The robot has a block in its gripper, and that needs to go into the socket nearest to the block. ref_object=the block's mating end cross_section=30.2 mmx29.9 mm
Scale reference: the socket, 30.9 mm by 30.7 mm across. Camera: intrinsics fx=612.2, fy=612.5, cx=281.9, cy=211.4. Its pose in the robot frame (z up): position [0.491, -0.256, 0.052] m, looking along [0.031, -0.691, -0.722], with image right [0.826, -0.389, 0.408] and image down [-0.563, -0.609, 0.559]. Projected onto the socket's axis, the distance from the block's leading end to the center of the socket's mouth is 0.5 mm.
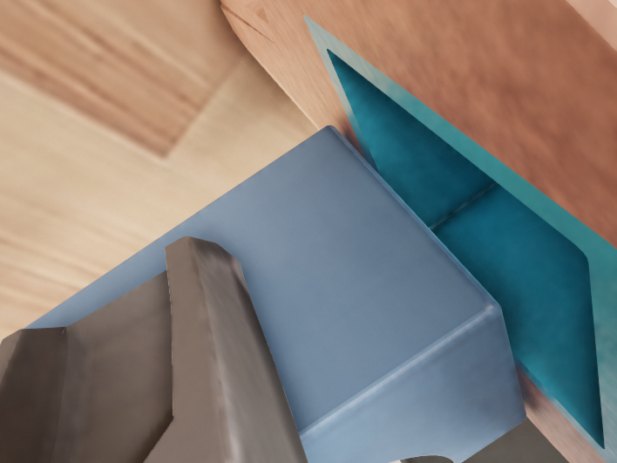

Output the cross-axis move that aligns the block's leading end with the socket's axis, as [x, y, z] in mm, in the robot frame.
[0.0, 14.8, 9.7]

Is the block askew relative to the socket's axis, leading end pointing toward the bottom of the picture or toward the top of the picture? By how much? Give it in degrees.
1° down

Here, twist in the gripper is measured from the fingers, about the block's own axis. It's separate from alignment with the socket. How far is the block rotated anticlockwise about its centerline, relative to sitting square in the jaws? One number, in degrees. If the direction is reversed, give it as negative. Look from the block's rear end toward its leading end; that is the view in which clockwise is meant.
-5

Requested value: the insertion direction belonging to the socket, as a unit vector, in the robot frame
[1.00, 0.00, 0.00]

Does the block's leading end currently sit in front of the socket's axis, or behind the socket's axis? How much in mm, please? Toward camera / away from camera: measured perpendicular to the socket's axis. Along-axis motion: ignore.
17.7 mm behind

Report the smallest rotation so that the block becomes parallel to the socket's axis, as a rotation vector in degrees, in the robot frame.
[0, 1, 0]

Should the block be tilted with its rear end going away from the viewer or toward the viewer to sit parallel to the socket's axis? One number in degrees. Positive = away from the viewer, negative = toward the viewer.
-1

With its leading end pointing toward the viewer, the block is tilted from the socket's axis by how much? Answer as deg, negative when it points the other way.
1

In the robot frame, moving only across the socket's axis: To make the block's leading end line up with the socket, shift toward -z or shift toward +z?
+z

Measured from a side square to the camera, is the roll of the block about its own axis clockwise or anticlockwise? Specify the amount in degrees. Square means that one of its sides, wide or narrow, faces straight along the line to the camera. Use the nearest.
30° anticlockwise

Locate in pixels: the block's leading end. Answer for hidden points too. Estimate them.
[431, 271]

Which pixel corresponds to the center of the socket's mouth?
[463, 246]

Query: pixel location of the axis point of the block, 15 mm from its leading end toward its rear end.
[325, 343]

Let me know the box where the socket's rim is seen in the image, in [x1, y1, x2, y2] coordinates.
[324, 46, 604, 451]

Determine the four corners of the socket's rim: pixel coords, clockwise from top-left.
[324, 46], [589, 255], [604, 451], [409, 242]

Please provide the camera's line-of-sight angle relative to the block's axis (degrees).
81

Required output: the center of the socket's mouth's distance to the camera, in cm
5.7 cm

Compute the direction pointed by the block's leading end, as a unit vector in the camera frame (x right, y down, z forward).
[0.83, -0.56, 0.01]

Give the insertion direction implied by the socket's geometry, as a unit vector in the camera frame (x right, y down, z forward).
[0.83, -0.56, 0.03]

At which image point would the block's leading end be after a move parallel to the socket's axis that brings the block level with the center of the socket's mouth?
[435, 268]

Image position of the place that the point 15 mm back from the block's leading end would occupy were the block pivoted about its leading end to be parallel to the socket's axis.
[326, 344]

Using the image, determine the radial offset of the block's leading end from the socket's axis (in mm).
17.7
